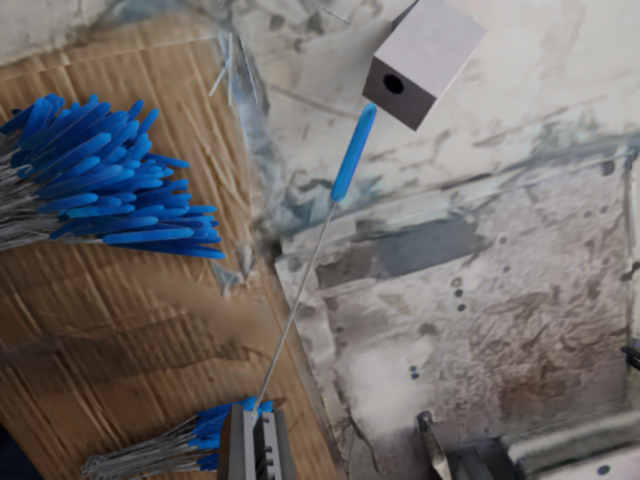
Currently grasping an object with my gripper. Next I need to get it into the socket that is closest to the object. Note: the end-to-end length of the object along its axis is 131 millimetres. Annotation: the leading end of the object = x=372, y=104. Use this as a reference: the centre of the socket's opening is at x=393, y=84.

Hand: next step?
Swing the object's rear end 16° left, pivoting on its leading end. Move the object 1.5 mm right and 2.3 mm towards the camera. Then guide it straight in.
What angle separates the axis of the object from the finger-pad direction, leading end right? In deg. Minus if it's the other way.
8
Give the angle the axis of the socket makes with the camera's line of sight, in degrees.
53
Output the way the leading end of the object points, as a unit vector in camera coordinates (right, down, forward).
[0.35, -0.91, 0.22]
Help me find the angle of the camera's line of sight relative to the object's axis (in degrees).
56
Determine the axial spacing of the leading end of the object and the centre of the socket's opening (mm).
12.1
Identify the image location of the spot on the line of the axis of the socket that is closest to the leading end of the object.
x=377, y=104
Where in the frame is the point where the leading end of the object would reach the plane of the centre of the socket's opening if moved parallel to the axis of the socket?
x=388, y=84
